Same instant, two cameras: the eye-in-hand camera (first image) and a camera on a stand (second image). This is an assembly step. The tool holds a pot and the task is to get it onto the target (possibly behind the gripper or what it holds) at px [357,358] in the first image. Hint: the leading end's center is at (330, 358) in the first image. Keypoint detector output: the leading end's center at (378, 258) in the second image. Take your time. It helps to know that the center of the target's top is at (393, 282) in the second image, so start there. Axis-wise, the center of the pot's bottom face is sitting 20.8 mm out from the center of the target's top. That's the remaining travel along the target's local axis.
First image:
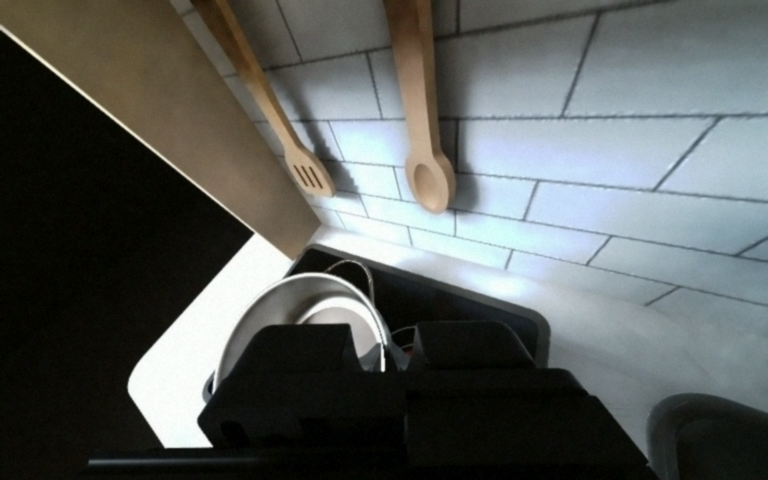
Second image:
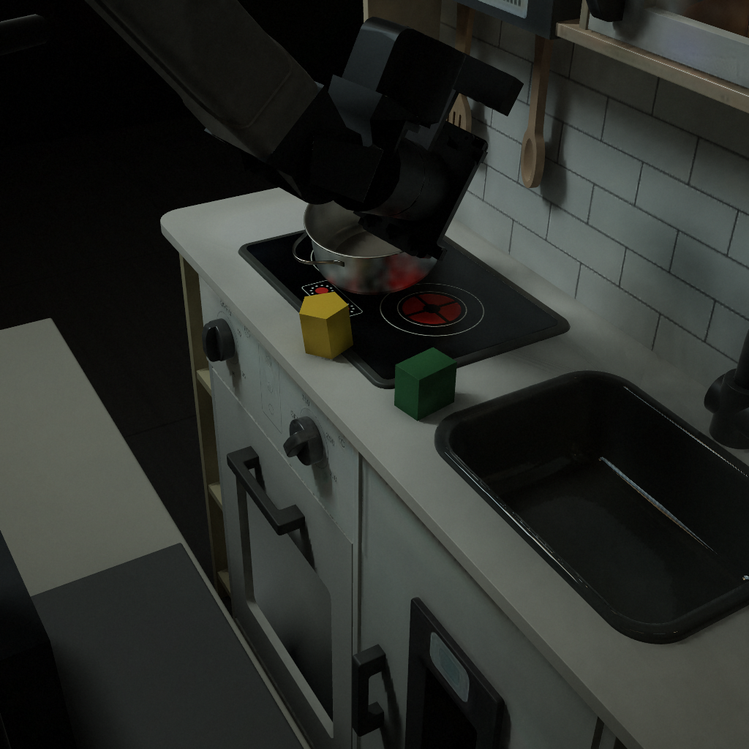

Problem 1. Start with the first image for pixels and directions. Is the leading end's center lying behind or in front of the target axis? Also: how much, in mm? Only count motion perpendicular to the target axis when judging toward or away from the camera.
behind, 13.5 mm

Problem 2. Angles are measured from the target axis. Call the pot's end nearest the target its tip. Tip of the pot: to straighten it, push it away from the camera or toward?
Toward

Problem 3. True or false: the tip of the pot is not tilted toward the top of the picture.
False

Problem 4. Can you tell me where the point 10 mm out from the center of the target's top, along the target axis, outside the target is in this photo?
(353, 356)

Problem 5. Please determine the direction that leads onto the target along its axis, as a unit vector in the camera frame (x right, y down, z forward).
[0.25, 0.58, 0.77]

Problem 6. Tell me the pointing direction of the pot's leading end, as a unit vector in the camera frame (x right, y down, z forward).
[0.21, 0.39, 0.90]

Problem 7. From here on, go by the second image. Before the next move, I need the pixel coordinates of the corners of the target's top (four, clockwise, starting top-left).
(244, 246), (399, 209), (562, 323), (385, 380)

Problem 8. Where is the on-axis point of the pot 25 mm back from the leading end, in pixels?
(375, 236)

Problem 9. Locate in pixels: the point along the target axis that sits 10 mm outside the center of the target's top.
(393, 272)

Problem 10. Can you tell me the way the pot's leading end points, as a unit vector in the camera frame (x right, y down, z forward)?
[0.09, 0.69, 0.72]

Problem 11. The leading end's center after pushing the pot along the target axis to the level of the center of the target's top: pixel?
(377, 278)

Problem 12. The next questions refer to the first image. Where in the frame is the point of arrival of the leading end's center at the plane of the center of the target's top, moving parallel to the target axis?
(340, 362)

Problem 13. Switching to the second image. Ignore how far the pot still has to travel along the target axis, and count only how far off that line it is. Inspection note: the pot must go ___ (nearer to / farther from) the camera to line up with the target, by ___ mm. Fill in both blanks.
Nearer to, 6.1 mm

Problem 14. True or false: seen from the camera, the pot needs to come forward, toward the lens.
True

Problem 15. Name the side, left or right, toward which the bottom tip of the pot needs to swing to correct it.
left

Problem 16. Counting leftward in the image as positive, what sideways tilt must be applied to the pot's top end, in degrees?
-5°

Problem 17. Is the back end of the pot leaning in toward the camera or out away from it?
toward
